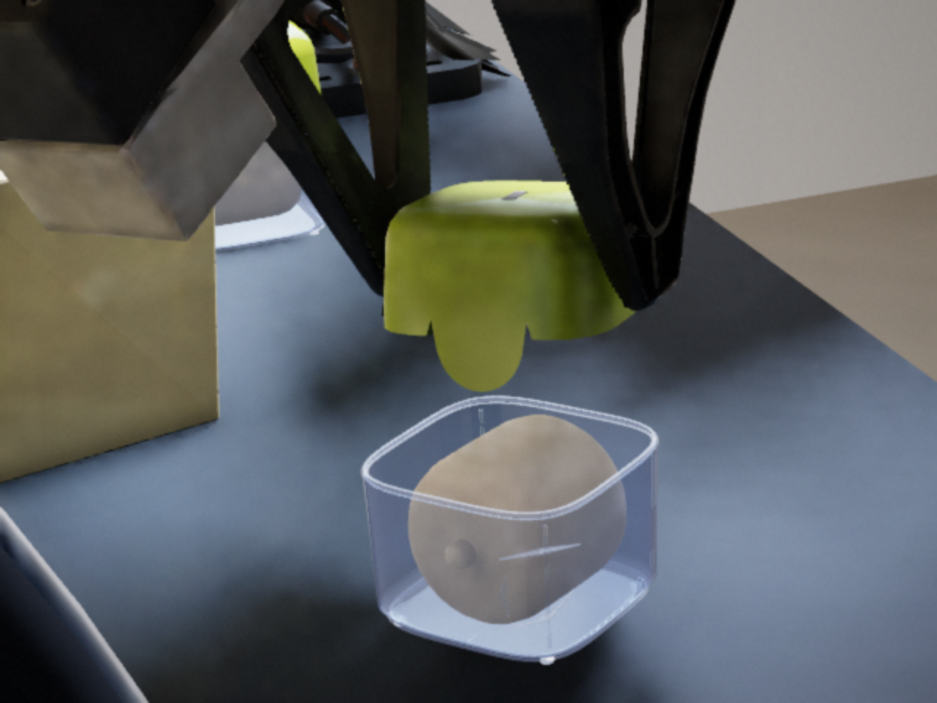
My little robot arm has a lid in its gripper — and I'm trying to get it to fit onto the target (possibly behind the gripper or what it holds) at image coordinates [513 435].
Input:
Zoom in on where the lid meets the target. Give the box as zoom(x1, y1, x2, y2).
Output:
zoom(270, 90, 740, 560)
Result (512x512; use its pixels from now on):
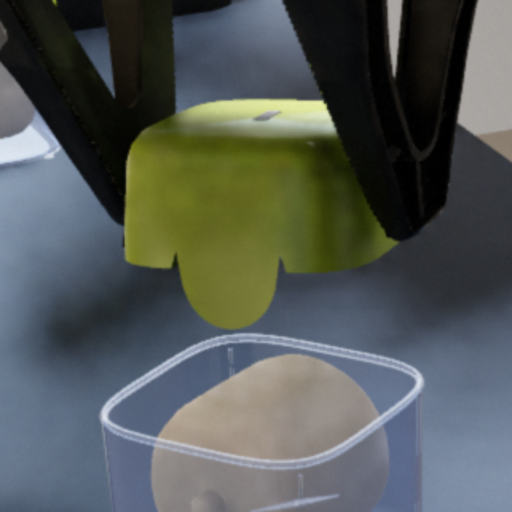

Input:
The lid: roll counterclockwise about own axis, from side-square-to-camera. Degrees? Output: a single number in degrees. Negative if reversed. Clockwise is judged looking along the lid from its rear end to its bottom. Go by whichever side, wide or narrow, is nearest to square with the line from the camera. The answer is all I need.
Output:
-18

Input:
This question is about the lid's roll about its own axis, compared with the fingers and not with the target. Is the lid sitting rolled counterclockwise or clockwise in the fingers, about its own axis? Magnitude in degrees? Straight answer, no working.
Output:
15° counterclockwise

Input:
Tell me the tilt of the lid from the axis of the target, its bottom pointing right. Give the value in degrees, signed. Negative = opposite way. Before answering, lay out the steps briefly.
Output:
Bottom at (272, 298)
30 mm back along its center line: (267, 120)
If it were straight, that would be at (263, 127)
The difference has a component of 4.4 px right
At about 6.12 px/mm, that's 4.4 / 6.12 = 0.7 mm
Its rear end leans asin(0.7 / 30) = 1° that way, so its bottom points left
So: -1

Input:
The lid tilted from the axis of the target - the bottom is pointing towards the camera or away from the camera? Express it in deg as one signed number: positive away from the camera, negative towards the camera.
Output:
-9

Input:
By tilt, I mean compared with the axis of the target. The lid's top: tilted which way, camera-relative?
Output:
Away from the camera.
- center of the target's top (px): (265, 377)
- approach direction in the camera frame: [0.06, 0.93, 0.37]
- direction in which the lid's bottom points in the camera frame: [0.03, 0.98, 0.21]
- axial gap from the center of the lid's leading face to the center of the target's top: 13.6 mm
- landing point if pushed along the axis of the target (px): (277, 373)
